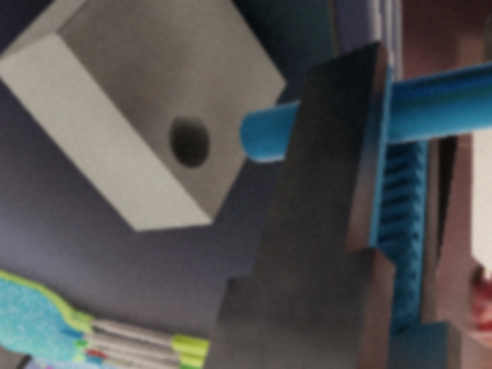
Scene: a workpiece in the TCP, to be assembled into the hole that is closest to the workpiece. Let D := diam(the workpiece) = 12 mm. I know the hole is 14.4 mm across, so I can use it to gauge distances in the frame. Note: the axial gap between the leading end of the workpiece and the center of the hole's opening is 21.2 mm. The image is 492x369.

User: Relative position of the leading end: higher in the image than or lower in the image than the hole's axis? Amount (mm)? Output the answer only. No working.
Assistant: lower, 2.5 mm
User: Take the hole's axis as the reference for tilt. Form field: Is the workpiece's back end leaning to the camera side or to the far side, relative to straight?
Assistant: The back end leans 4° to the camera side.
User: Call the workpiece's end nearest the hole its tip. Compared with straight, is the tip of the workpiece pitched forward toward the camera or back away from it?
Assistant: The tip is pitched back away from the camera.
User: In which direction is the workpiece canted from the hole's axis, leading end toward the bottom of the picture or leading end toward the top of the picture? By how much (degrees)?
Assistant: up, 1°
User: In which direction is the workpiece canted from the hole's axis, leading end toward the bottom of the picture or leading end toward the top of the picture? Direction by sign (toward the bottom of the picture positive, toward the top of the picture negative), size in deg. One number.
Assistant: -1
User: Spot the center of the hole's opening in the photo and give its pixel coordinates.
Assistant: (189, 140)
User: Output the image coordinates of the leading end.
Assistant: (256, 136)
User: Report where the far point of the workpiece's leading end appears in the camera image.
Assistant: (273, 132)
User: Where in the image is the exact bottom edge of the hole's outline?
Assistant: (195, 168)
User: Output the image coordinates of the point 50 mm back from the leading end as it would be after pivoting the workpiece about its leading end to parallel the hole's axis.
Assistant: (458, 95)
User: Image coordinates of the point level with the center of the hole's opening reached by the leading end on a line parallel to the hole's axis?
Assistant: (192, 149)
